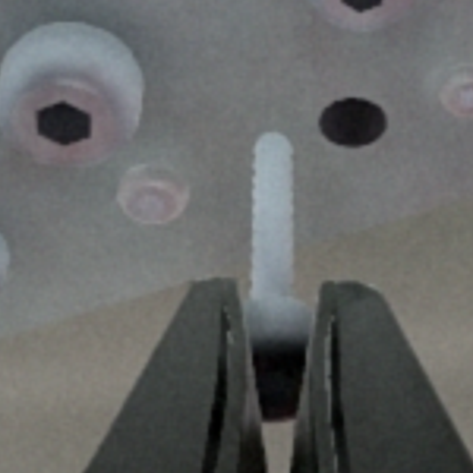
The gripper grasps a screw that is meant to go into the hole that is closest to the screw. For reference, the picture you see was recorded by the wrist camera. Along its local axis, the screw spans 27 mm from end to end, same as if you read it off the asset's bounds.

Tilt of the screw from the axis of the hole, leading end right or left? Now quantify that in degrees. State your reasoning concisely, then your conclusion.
Leading end at (273, 144)
20 mm back along its center line: (272, 310)
If it were straight, that would be at (268, 339)
The difference has a component of 4.7 px right
At about 13.51 px/mm, that's 4.7 / 13.51 = 0.3 mm
Its back end leans asin(0.3 / 20) = 1° that way, so its leading end points left
Answer: 1° left

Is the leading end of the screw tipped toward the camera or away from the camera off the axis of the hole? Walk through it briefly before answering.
If it were straight, the screw would be seen about 45° from end-on
It's seen about 37° from end-on
Its back end leans 45 - 37 = 8° toward the camera, so its leading end points away from the camera
Answer: Away

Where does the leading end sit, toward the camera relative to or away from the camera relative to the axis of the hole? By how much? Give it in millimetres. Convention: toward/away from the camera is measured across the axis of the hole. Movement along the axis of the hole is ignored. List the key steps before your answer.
Leading end at (273, 144), hole at (352, 122)
Gap along the axis ≈ 5.2 mm
Pushed straight in, it lands at (274, 102)
Its miss has a component of 20.5 px toward the camera
Scale that way ≈ 8.12 px/mm
Offset = 20.5 / 8.12 = 2.5 mm
Answer: 2.5 mm toward
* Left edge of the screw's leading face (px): (253, 144)
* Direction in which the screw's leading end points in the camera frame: [0.01, -0.43, 0.90]
